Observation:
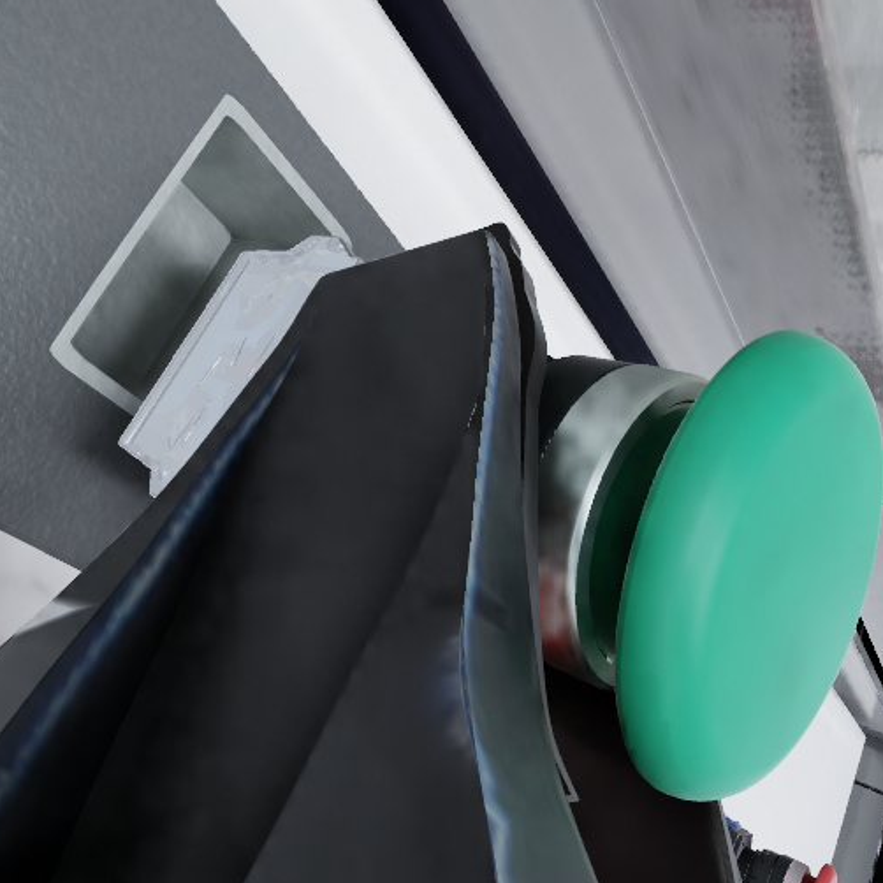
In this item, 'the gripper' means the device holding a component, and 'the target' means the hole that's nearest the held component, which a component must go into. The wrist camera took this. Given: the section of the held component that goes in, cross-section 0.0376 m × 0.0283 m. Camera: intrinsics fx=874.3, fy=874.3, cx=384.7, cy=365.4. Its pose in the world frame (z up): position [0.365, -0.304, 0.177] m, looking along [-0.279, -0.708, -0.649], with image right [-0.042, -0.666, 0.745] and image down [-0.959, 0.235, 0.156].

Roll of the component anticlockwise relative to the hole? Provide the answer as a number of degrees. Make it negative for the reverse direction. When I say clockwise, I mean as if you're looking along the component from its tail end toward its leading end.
1

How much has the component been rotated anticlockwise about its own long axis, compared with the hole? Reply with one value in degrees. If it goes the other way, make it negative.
1

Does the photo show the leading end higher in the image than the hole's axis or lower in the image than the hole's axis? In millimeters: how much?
Lower, 14.0 mm

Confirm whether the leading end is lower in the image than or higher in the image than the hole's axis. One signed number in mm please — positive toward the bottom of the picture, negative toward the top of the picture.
14.0

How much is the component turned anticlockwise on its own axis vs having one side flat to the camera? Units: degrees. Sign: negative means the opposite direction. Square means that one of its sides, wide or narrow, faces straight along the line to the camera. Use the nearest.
-16

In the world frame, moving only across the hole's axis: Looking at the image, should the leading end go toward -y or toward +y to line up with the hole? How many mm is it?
-y, 3.5 mm

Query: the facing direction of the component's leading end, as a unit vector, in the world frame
[-0.02, -0.10, -0.99]

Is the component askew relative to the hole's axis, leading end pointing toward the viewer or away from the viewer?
Away

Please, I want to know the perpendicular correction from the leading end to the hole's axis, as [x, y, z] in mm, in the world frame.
[13.7, -3.5, 0.0]

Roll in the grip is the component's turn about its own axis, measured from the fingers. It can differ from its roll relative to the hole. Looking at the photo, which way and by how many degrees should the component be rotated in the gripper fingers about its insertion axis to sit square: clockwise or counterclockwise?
clockwise, 6°

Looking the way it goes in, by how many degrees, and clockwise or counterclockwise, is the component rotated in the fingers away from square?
It's rotated 6° counterclockwise away from square.
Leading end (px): (254, 398)
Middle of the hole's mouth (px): (222, 289)
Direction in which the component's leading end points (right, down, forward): [-0.67, -0.16, 0.72]
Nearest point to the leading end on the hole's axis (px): (265, 296)
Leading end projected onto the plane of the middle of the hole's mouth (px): (212, 386)
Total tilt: 6 degrees
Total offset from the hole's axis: 14.1 mm
